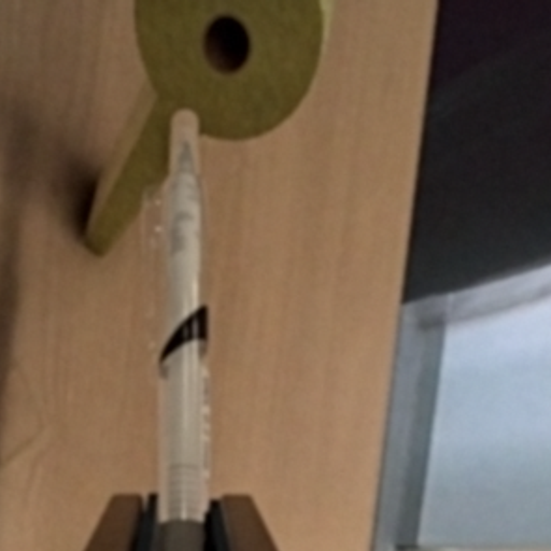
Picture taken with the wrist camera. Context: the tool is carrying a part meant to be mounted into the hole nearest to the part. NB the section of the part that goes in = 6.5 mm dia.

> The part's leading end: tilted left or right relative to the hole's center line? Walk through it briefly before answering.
Leading end at (184, 122)
50 mm back along its center line: (184, 343)
If it were straight, that would be at (132, 339)
The difference has a component of 50.9 px right
At about 4.93 px/mm, that's 50.9 / 4.93 = 10.3 mm
Its rear end leans asin(10.3 / 50) = 12° that way, so its leading end points left
=> left
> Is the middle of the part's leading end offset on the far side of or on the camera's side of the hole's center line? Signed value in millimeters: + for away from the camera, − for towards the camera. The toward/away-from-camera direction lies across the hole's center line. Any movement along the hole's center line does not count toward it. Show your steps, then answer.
Leading end at (184, 122), hole at (226, 45)
Gap along the axis ≈ 9.0 mm
Pushed straight in, it lands at (193, 84)
Its miss has a component of 49.9 px away from the camera
Scale that way ≈ 5.44 px/mm
Offset = 49.9 / 5.44 = 9.2 mm
=> +9.2
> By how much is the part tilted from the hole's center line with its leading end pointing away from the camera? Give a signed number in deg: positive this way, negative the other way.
+3
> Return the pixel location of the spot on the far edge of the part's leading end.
(181, 135)
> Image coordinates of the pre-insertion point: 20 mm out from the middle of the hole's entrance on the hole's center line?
(205, 136)
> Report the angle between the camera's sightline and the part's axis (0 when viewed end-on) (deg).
41°
